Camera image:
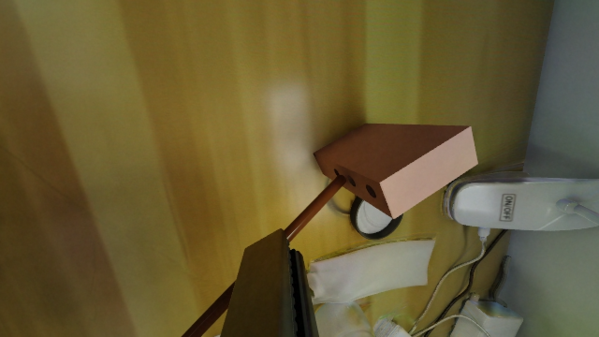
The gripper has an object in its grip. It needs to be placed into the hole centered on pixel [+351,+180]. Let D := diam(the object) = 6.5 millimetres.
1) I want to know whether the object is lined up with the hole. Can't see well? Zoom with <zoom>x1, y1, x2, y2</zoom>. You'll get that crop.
<zoom>280, 110, 380, 210</zoom>
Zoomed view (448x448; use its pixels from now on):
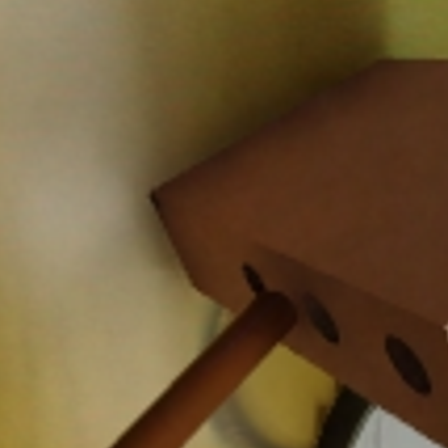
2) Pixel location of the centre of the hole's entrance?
(320, 318)
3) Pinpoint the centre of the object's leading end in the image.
(281, 304)
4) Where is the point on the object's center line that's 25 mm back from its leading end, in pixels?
(162, 430)
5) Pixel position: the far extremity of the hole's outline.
(312, 322)
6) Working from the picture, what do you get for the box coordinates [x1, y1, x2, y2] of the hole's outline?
[302, 292, 339, 344]
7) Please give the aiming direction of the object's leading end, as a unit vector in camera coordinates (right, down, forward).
[0.68, -0.61, 0.41]
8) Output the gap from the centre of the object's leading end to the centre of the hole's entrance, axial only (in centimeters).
0.15 cm
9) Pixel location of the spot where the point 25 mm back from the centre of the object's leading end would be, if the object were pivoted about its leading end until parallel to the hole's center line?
(124, 399)
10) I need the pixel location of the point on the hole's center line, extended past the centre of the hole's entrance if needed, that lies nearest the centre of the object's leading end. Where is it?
(310, 324)
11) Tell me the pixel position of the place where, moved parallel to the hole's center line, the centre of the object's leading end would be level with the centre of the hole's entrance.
(290, 299)
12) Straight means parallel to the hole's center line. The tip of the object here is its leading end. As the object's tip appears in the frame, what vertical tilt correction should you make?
Tip tilted down
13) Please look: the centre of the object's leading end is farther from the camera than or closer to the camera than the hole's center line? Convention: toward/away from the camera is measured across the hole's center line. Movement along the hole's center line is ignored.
farther
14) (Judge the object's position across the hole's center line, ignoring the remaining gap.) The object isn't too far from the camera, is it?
Yes, it is.
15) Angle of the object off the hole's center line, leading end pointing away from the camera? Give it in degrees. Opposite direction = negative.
15
